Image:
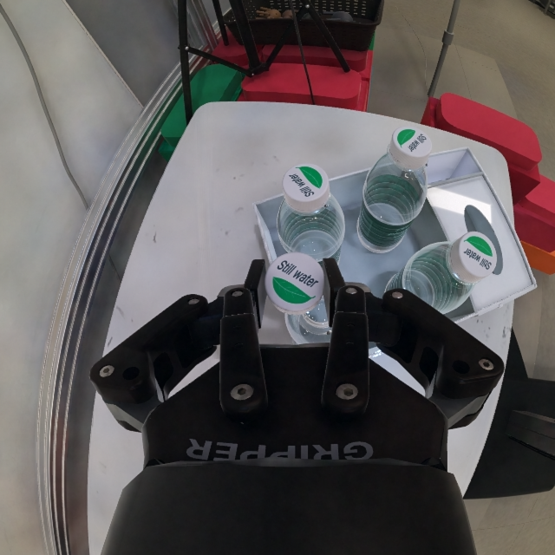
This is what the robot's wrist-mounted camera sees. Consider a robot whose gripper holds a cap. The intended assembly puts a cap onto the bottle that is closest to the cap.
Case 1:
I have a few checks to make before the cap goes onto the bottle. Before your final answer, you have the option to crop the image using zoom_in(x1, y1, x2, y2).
zoom_in(220, 180, 390, 350)
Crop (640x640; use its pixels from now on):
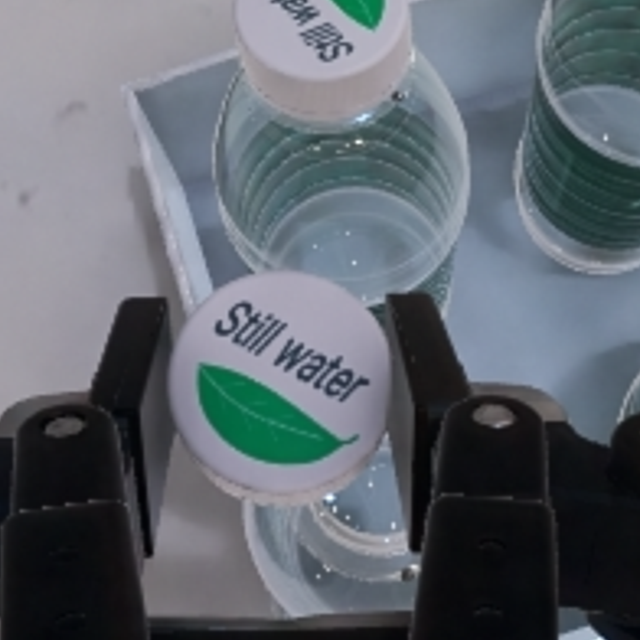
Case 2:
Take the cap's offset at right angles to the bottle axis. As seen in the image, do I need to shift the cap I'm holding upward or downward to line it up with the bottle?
downward
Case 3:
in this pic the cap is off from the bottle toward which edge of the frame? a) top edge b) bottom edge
a
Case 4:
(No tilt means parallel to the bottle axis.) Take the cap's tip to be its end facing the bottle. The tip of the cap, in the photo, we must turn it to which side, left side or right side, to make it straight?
right
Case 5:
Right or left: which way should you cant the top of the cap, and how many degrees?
Left, 5 degrees
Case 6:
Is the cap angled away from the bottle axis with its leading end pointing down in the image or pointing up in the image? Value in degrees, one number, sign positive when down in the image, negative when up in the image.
-1
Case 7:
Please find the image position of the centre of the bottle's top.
(380, 464)
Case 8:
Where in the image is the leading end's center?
(282, 398)
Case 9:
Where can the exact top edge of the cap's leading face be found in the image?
(280, 293)
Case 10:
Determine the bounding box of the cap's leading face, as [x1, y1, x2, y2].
[174, 294, 390, 506]
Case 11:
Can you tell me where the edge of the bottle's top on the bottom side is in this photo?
(382, 548)
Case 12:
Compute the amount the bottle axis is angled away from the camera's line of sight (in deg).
8
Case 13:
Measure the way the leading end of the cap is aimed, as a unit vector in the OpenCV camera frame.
[0.07, 0.21, 0.98]
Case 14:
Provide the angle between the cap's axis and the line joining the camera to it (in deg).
10
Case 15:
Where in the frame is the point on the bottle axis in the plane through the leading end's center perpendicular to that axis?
(380, 459)
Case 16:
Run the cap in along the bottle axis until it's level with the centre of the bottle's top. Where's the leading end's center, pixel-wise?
(286, 406)
